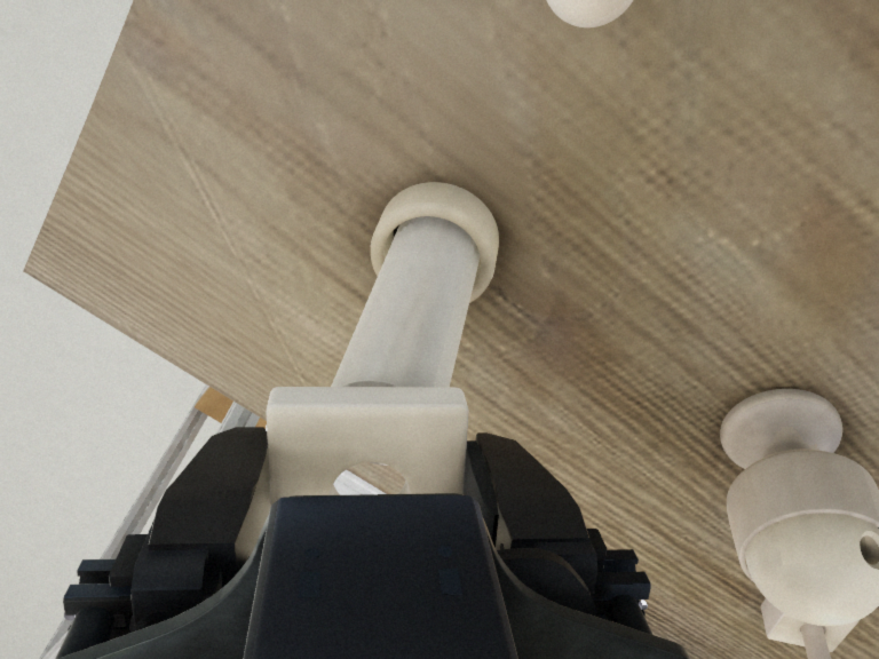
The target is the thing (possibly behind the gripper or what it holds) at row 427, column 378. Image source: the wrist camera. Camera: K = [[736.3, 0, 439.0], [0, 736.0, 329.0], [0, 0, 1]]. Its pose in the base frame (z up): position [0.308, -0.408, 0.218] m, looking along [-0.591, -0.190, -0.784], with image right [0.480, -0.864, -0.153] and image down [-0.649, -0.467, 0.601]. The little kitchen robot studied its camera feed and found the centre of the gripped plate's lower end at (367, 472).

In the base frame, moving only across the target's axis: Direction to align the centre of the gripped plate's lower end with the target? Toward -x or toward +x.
+x
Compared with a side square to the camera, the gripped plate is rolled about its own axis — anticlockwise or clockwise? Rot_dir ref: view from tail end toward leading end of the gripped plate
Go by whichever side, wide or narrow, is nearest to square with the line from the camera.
Clockwise
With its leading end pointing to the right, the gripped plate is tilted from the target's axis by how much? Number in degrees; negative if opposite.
-10
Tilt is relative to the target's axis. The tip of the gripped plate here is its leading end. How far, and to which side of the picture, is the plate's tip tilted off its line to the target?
10° to the left
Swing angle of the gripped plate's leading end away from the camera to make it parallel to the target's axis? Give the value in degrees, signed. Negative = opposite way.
-19
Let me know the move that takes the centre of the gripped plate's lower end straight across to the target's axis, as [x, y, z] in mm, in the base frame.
[1.9, 1.1, 0.0]
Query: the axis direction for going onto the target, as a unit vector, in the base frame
[0.00, 0.00, -1.00]
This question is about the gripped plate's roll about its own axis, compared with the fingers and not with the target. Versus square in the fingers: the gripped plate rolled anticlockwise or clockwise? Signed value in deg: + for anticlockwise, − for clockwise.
1
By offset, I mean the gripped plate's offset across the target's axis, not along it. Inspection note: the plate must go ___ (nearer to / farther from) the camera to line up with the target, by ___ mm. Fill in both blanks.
Nearer to, 2.1 mm
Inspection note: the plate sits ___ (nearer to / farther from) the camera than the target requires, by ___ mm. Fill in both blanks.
Farther from, 2.1 mm
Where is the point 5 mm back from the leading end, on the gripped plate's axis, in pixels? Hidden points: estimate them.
(368, 484)
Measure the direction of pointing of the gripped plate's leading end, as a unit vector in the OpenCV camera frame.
[-0.10, -0.37, 0.92]
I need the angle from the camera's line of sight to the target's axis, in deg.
47°
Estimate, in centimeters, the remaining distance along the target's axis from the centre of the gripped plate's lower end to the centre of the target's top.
1.27 cm
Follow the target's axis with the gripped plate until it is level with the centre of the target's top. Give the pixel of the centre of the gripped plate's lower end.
(379, 433)
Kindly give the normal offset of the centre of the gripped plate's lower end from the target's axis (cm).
0.22 cm
